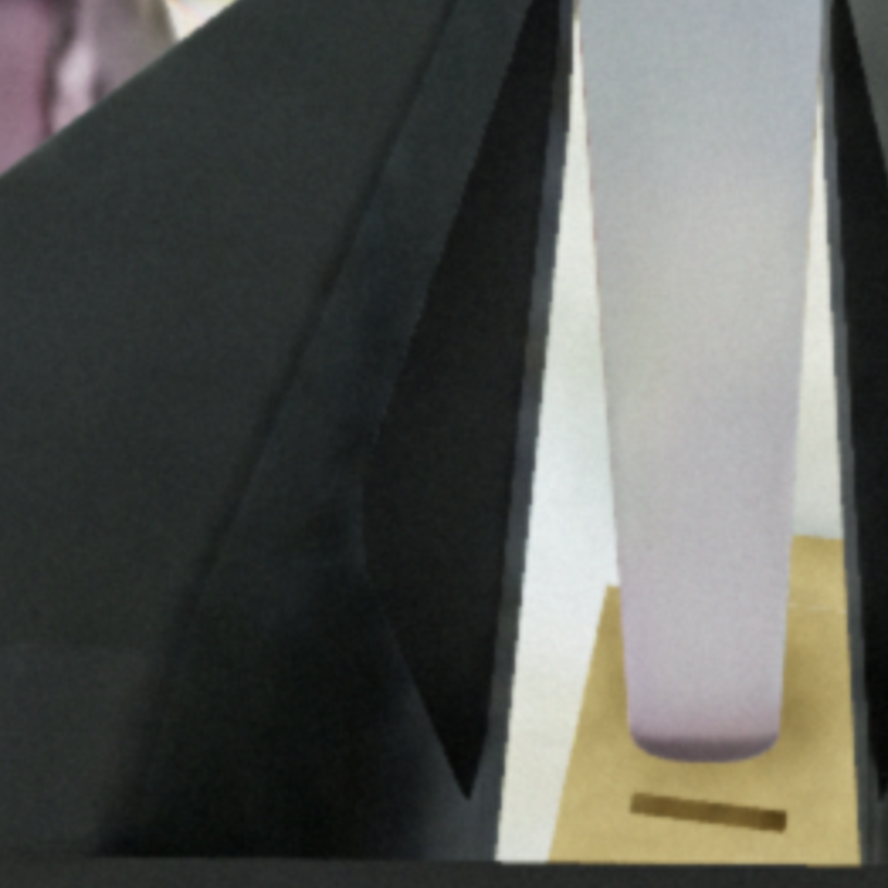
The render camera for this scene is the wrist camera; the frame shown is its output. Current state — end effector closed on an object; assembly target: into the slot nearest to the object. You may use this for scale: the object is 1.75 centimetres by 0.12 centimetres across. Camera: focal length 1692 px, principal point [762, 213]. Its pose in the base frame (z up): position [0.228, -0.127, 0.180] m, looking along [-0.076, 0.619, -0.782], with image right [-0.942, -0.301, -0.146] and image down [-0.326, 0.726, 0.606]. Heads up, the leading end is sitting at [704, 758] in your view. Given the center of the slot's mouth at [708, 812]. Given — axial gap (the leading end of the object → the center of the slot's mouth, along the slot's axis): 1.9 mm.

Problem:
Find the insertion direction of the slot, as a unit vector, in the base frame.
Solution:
[-0.31, 0.91, -0.28]
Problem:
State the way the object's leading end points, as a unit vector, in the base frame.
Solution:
[-0.26, 0.96, -0.14]
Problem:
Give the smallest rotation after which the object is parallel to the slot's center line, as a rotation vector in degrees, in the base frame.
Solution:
[-8, -2, 4]
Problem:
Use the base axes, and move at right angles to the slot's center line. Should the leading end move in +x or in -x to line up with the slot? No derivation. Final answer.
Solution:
-x
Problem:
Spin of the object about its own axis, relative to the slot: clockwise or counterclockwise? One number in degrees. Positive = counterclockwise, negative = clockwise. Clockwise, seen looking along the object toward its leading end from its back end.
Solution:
8
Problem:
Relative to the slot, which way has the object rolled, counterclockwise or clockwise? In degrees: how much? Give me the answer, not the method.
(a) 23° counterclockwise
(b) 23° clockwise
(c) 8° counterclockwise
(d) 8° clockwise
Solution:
c
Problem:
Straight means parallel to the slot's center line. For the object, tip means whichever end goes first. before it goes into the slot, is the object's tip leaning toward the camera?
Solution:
yes
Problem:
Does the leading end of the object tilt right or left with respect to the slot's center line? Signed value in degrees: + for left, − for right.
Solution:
7
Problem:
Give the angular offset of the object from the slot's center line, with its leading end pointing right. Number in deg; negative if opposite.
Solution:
-7
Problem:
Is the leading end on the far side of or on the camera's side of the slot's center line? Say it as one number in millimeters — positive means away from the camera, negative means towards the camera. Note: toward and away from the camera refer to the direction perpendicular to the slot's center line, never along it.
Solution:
6
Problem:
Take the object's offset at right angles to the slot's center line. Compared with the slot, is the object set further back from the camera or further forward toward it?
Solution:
Further back
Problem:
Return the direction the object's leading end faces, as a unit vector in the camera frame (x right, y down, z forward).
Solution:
[-0.02, 0.69, 0.72]
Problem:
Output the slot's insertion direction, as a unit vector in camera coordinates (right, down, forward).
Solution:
[0.06, 0.59, 0.80]
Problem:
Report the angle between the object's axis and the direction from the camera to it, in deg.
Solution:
26°
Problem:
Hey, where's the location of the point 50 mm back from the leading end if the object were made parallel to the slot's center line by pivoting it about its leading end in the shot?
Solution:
[658, 584]
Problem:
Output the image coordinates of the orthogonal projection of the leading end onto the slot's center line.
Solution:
[706, 807]
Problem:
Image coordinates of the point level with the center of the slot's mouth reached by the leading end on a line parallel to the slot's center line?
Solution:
[706, 764]
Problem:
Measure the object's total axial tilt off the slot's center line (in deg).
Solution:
9°
